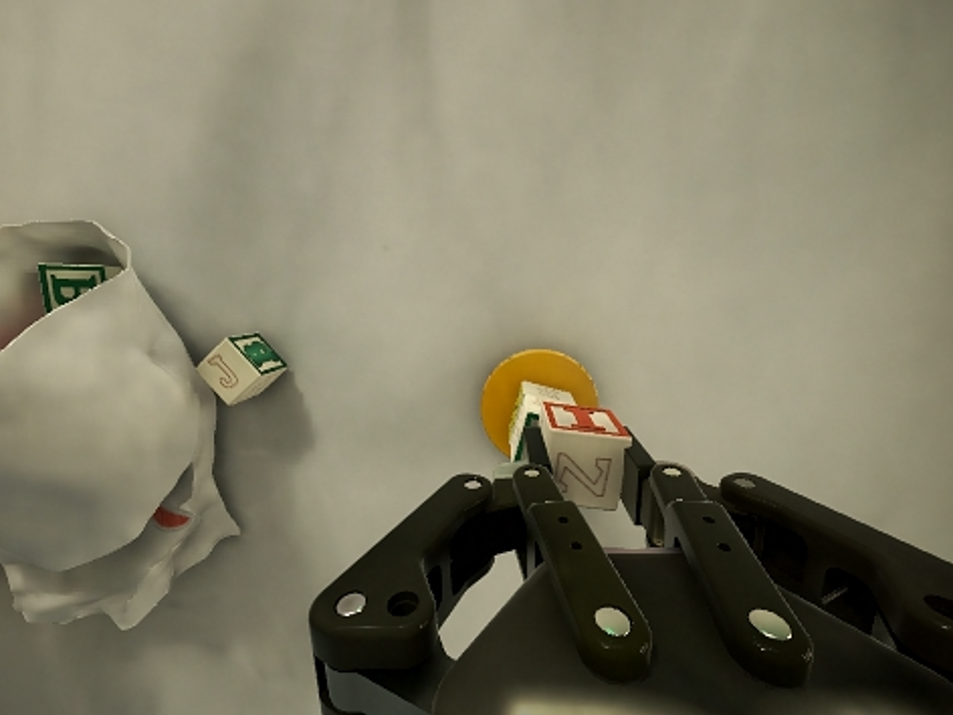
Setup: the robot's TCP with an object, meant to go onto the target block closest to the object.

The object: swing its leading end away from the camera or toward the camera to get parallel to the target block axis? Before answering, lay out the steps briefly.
Leading end at (570, 437)
30 mm back along its center line: (584, 471)
If it were straight, that would be at (581, 467)
The difference has a component of 4.6 px away from the camera
At about 2.57 px/mm, that's 4.6 / 2.57 = 1.8 mm
Its rear end leans asin(1.8 / 30) = 3° that way, so its leading end points toward the camera
So: away
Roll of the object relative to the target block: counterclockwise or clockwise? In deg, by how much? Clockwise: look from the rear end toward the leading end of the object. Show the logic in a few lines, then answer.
Across its leading end, its midline runs from (536, 433) to (604, 441)
Matched to the target block, that would run from (537, 429) to (603, 445)
So it's rolled about 7° counterclockwise
So: 7° counterclockwise
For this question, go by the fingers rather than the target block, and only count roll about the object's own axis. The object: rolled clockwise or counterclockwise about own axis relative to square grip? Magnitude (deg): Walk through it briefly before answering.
Across its leading end, its midline runs from (536, 433) to (604, 441)
Square in the fingers, that would run from (536, 437) to (605, 437)
So it's rolled about 8° clockwise
So: 8° clockwise
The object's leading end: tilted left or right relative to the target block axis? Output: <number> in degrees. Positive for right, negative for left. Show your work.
Leading end at (570, 437)
30 mm back along its center line: (584, 471)
If it were straight, that would be at (581, 467)
The difference has a component of 1.7 px right
At about 2.76 px/mm, that's 1.7 / 2.76 = 0.6 mm
Its rear end leans asin(0.6 / 30) = 1° that way, so its leading end points left
So: -1
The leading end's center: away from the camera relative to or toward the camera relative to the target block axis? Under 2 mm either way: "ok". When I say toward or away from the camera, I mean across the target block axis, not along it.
toward
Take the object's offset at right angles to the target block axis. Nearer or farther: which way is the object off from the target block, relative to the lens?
Nearer
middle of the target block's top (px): (550, 449)
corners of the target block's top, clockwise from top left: (526, 410), (592, 427), (573, 488), (509, 471)
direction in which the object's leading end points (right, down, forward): [0.03, -0.23, 0.97]
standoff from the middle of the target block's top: 3.5 mm
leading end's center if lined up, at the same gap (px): (551, 453)
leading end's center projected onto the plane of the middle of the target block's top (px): (569, 434)
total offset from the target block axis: 11.1 mm
